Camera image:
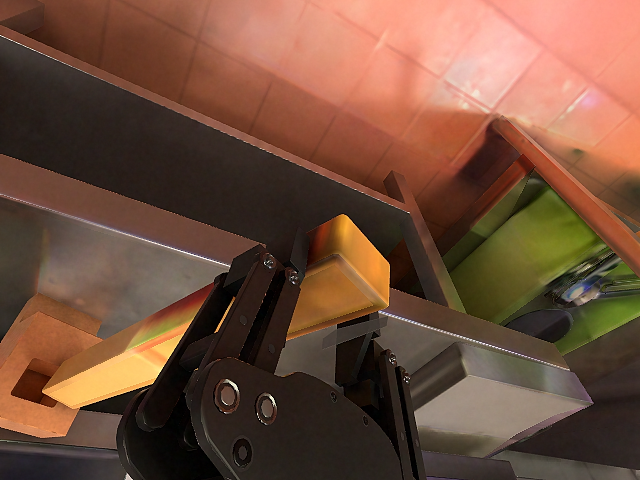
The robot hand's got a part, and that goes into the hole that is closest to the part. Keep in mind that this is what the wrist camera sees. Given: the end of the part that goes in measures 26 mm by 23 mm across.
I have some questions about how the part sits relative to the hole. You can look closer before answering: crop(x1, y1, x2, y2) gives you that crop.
crop(0, 290, 170, 460)
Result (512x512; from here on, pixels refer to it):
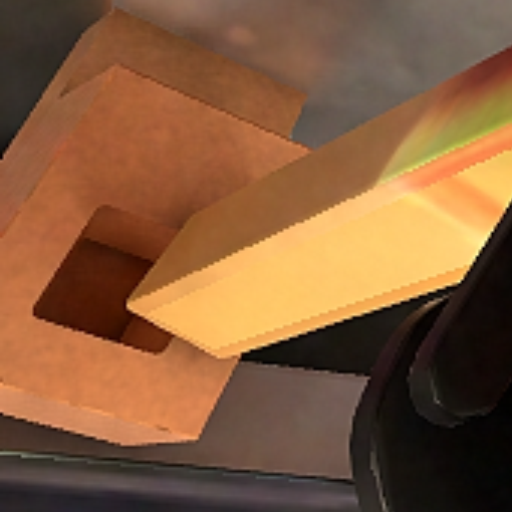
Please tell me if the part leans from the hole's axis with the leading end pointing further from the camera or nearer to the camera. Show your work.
If it were straight, the part would be seen about 20° from end-on
It's seen about 23° from end-on
Its back end leans 23 - 20 = 3° further from the camera, so its leading end points nearer to the camera
So: Nearer
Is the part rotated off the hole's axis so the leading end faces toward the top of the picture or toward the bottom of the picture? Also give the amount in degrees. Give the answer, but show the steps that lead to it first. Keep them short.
Leading end at (207, 286)
50 mm back along its center line: (319, 239)
If it were straight, that would be at (308, 260)
The difference has a component of 17.7 px toward the top of the picture
At about 5.08 px/mm, that's 17.7 / 5.08 = 3.5 mm
Its back end leans asin(3.5 / 50) = 4° that way, so its leading end points toward the bottom of the picture
So: Down, 4 degrees
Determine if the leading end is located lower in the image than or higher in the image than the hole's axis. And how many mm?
Lower, 5.9 mm
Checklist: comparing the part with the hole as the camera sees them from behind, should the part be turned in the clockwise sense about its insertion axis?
No
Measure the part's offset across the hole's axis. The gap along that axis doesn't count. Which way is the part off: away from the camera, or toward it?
away
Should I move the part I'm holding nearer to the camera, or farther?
I should move it nearer.
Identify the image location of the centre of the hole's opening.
(131, 279)
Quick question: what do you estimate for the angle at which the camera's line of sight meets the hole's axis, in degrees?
17 degrees
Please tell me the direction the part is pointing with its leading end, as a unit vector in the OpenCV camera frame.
[-0.79, 0.38, 0.49]
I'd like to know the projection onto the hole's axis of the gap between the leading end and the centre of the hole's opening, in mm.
3.7 mm
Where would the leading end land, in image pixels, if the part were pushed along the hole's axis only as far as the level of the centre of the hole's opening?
(200, 288)
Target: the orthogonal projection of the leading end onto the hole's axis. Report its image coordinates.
(137, 277)
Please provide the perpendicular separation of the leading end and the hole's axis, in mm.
14.0 mm
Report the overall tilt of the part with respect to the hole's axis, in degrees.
5 degrees
